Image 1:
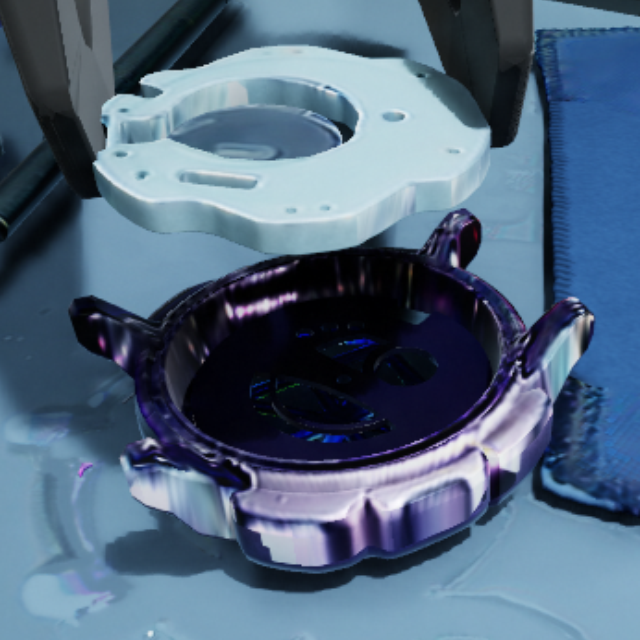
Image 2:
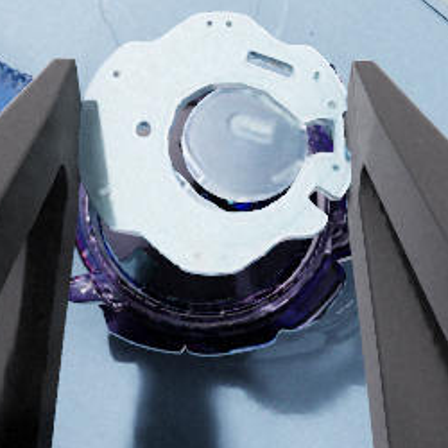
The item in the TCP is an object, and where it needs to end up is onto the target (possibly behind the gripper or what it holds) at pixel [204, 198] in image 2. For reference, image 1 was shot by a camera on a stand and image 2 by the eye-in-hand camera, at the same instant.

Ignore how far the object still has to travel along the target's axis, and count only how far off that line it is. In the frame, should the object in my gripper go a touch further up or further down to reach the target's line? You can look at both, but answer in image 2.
down
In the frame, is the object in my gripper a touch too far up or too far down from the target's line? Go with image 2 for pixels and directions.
up
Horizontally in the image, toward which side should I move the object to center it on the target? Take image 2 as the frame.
The left.
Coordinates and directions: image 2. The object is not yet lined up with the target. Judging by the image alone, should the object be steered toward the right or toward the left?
Toward the left
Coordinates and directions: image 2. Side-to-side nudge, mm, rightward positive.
-2.3 mm
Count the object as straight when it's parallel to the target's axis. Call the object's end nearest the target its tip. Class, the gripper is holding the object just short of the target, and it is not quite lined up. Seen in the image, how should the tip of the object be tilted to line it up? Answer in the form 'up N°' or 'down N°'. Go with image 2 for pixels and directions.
up 2°
